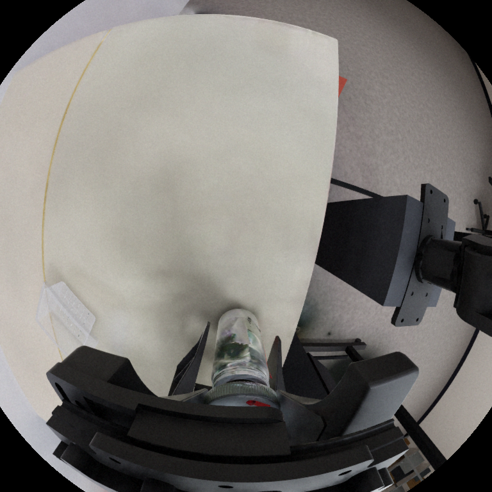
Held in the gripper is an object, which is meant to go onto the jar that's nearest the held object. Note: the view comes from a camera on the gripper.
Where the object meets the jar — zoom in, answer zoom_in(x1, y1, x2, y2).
zoom_in(200, 330, 310, 440)
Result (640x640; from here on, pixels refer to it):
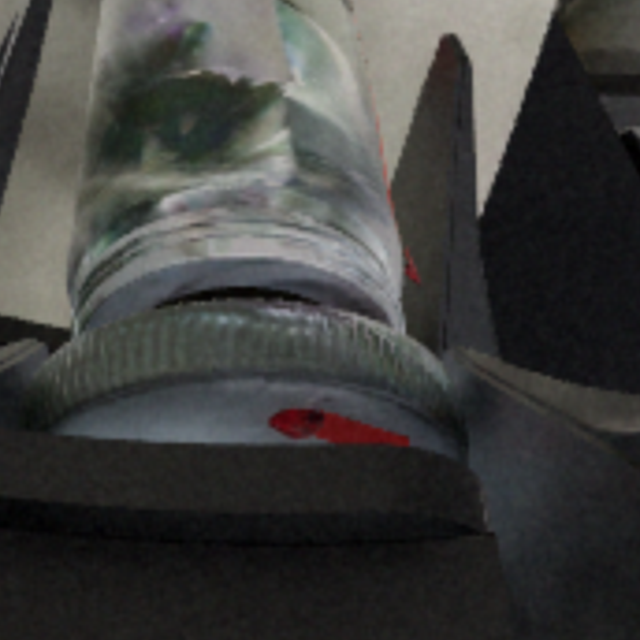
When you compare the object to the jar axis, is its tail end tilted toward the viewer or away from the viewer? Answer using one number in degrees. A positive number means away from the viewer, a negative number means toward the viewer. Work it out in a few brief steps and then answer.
If it were straight, the object would be seen about 53° from end-on
It's seen about 55° from end-on
Its tail end leans 55 - 53 = 2° away from the viewer, so its leading end points toward the viewer
Final answer: 2
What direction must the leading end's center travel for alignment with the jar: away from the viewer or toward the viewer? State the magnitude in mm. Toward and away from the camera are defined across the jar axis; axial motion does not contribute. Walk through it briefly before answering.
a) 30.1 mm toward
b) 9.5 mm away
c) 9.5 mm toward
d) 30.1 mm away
Leading end at (240, 427), jar at (238, 363)
Gap along the axis ≈ 19.2 mm
Pushed straight on, it lands at (235, 320)
Its miss has a component of 43.1 px toward the viewer
Scale that way ≈ 4.52 px/mm
Offset = 43.1 / 4.52 = 9.5 mm
Final answer: b
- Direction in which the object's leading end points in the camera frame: [-0.05, -0.18, 0.98]
